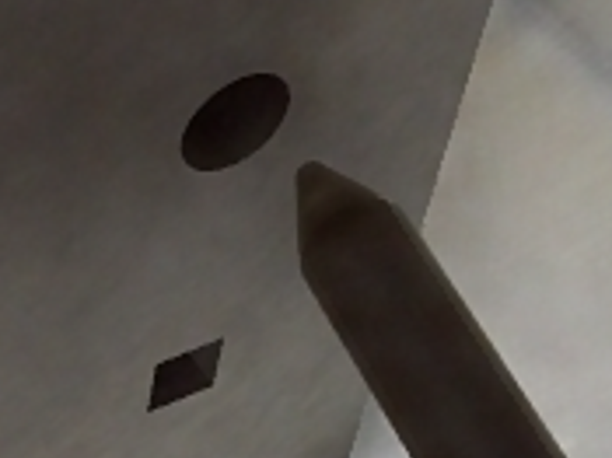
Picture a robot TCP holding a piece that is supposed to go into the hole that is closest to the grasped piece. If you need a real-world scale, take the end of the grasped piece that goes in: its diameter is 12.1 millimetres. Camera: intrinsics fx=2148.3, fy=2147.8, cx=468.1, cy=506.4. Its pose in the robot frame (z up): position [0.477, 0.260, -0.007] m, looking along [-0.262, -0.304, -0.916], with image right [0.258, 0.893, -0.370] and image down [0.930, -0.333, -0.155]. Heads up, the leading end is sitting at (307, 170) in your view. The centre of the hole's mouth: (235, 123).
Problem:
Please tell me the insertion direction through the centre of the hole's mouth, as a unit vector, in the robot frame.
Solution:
[-0.93, -0.38, 0.00]

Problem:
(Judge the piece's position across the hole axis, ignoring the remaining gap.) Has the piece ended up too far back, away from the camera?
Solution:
Yes

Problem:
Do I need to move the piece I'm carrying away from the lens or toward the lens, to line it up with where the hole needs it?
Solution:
I need to move it toward the lens.

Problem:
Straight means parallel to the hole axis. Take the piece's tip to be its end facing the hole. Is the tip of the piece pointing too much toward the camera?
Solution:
No

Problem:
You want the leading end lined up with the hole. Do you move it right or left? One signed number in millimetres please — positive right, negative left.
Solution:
-2.7

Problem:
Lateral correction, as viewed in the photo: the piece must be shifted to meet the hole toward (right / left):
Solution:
Left

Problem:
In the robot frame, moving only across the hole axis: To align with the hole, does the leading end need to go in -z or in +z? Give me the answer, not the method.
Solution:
+z

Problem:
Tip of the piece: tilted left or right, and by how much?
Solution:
Right by 5°

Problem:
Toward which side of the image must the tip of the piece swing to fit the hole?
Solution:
Left

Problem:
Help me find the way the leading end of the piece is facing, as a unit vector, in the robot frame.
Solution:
[-0.92, -0.32, -0.24]

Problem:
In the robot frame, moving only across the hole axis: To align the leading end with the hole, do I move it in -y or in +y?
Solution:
-y
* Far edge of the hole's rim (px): (257, 150)
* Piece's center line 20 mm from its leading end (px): (387, 298)
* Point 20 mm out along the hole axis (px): (343, 257)
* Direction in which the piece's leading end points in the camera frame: [-0.43, -0.71, 0.56]
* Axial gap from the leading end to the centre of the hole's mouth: 8.5 mm
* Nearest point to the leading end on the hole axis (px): (280, 179)
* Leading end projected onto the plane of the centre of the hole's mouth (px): (262, 115)
